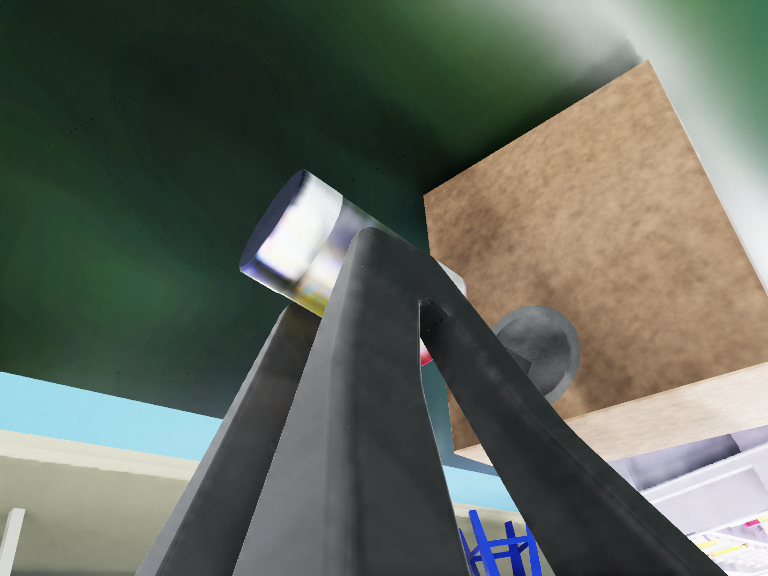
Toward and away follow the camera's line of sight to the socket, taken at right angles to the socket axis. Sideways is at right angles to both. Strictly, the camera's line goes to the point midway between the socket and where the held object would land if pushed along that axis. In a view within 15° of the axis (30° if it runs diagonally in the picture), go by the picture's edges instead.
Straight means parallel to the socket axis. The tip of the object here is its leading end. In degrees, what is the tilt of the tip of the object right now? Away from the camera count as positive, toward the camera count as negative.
-19°
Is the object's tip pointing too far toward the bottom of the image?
Yes
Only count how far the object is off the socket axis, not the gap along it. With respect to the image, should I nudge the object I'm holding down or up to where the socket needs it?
up
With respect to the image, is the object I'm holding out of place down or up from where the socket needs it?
down
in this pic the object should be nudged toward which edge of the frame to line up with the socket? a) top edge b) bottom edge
a
